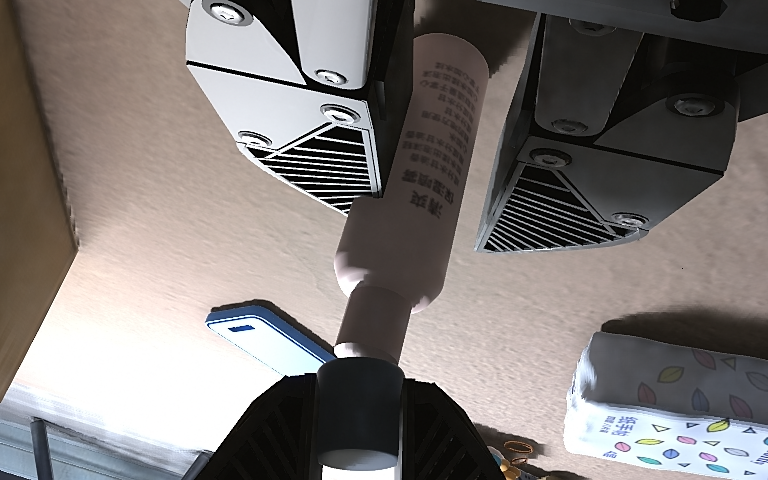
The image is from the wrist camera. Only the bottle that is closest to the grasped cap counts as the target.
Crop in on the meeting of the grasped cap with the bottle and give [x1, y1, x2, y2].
[260, 270, 470, 480]
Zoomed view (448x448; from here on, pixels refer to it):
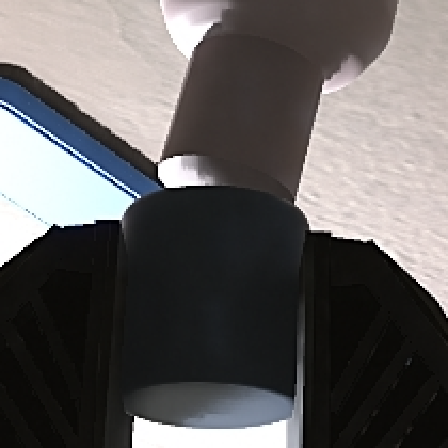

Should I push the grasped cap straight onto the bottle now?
Not yet. Swing the grasped cap's back end 11.5° left, pivoting on its leading end. Move the grasped cap 0.5 mm to the far side. Then guide it straight on.
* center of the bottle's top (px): [225, 188]
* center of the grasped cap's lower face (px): [216, 217]
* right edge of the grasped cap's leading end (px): [310, 224]
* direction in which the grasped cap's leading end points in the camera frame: [0.03, -0.85, 0.53]
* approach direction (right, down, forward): [0.23, -0.82, 0.52]
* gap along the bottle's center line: 2.8 mm
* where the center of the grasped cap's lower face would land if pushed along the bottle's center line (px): [224, 185]
